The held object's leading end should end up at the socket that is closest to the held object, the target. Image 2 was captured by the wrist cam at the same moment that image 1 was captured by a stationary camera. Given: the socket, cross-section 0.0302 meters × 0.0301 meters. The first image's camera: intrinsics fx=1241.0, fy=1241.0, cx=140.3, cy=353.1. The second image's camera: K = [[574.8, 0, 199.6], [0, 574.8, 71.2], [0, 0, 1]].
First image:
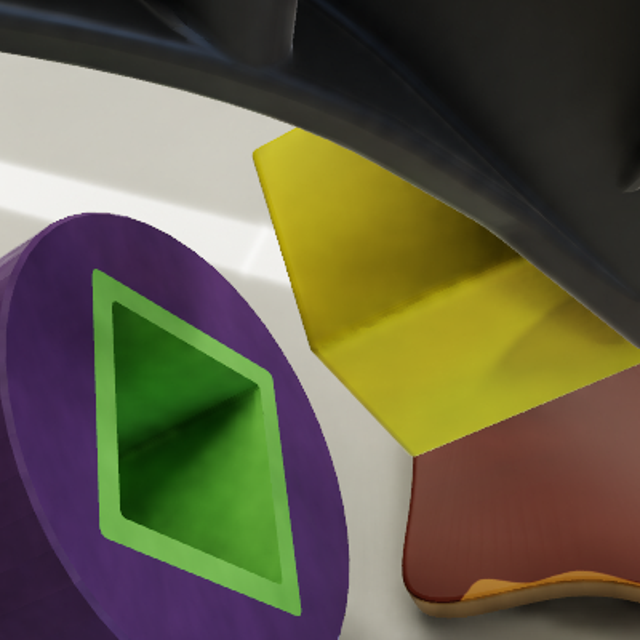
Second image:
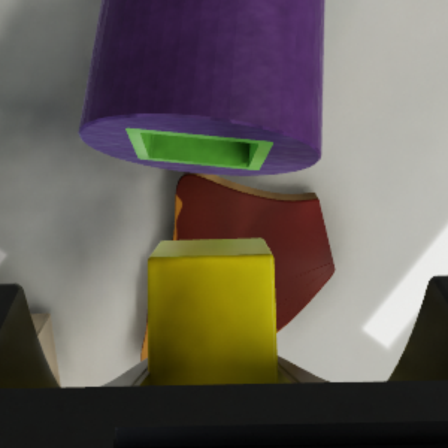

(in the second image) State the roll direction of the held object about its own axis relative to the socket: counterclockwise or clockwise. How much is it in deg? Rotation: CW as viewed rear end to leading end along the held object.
counterclockwise, 2.0 deg

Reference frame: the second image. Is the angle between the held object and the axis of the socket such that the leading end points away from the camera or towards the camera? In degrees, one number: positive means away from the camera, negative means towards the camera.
-11.7

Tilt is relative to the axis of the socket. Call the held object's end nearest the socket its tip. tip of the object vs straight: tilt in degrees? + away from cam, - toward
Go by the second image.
-11.7°

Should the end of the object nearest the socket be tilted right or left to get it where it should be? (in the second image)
right

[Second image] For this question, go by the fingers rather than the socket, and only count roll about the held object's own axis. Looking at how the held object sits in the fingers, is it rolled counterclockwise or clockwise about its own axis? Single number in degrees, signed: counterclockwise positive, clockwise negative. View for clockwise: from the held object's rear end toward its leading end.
+1.8

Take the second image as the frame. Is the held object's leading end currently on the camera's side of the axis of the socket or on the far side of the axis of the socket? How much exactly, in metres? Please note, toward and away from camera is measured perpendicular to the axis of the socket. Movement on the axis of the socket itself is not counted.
camera's side, 0.0051 m

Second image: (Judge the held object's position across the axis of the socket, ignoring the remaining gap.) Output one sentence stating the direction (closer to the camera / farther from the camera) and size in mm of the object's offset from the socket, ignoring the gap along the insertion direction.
The object is 5.1 mm closer to the camera.

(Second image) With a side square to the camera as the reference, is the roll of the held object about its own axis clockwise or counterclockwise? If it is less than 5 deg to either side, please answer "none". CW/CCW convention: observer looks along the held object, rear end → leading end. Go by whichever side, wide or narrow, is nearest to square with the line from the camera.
none

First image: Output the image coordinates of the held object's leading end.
[330, 307]

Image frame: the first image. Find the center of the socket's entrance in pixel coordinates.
[197, 443]

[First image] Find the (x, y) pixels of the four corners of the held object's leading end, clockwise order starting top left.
[247, 149], [347, 273], [411, 461], [309, 352]

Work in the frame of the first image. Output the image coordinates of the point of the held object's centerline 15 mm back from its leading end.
[451, 249]

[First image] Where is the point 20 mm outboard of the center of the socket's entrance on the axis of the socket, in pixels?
[326, 381]

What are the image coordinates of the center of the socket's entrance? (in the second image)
[199, 151]

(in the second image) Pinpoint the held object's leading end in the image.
[211, 246]

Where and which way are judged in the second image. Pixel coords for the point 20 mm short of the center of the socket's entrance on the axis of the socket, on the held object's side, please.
[191, 225]

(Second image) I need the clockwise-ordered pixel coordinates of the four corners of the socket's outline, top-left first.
[139, 132], [259, 143], [248, 167], [148, 157]

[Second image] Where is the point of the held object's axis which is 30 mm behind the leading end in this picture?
[215, 373]

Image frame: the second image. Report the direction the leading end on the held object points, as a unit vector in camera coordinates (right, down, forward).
[-0.03, -0.99, 0.16]

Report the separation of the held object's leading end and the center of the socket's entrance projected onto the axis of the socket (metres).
0.0252 m

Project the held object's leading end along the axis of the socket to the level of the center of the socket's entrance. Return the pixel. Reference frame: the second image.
[219, 149]

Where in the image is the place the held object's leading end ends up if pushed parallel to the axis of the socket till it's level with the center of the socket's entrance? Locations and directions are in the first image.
[168, 392]

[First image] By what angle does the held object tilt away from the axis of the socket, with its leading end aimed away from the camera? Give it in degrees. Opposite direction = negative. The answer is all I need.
-13.6

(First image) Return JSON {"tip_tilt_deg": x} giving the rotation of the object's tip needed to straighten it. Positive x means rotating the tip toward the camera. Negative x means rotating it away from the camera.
{"tip_tilt_deg": -13.6}
